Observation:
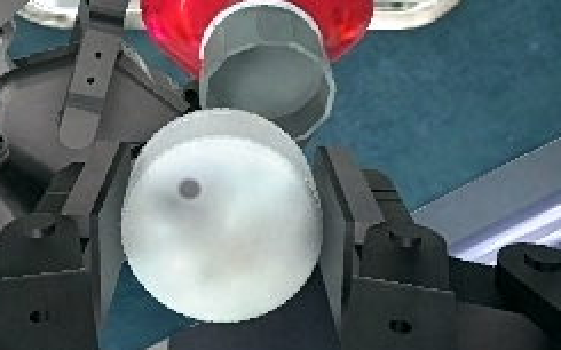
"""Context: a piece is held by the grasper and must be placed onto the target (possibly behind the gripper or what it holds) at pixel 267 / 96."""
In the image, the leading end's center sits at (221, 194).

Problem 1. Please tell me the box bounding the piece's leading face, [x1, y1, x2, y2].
[129, 106, 313, 278]
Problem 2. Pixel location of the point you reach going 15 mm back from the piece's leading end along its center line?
(221, 227)
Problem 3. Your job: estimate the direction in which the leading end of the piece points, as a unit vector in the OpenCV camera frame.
[0.03, -0.19, 0.98]
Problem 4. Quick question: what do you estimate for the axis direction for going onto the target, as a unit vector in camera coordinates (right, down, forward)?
[0.02, -0.51, 0.86]
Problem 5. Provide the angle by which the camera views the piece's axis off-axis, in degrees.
25.2°
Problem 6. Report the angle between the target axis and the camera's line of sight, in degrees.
37.4°
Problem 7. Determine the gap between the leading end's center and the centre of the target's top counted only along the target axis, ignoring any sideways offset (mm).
32 mm
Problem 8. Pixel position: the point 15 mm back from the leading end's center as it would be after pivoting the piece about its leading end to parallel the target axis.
(222, 248)
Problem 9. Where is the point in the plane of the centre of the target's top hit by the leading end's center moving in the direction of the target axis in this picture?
(219, 104)
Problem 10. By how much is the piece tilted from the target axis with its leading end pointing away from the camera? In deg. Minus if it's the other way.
19.7
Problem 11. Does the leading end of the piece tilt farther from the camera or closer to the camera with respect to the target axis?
Farther
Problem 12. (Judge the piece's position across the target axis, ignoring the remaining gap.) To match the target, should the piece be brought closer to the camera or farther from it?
Closer
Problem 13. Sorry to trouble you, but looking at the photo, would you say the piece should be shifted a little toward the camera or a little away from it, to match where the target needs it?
toward
